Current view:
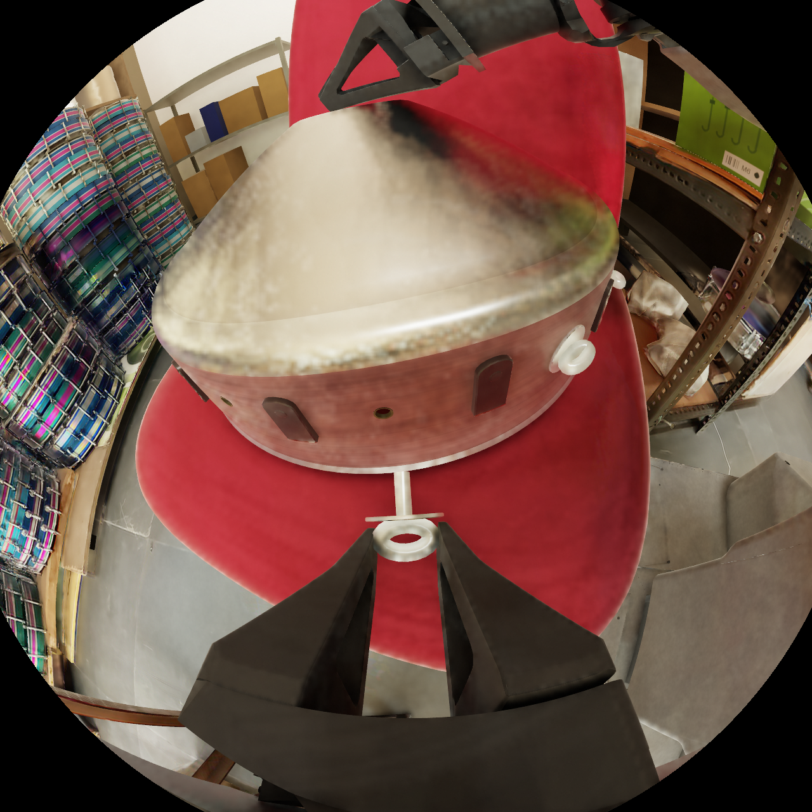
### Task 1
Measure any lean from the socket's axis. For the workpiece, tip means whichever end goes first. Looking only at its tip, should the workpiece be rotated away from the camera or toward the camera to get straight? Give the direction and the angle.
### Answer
Away from the camera, 14°

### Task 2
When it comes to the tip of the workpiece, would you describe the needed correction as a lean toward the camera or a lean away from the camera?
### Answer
Away

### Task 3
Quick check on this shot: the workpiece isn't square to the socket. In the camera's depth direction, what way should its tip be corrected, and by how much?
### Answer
Away from the camera, 14°

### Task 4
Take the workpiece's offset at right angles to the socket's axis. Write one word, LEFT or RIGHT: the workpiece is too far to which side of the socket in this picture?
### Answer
RIGHT
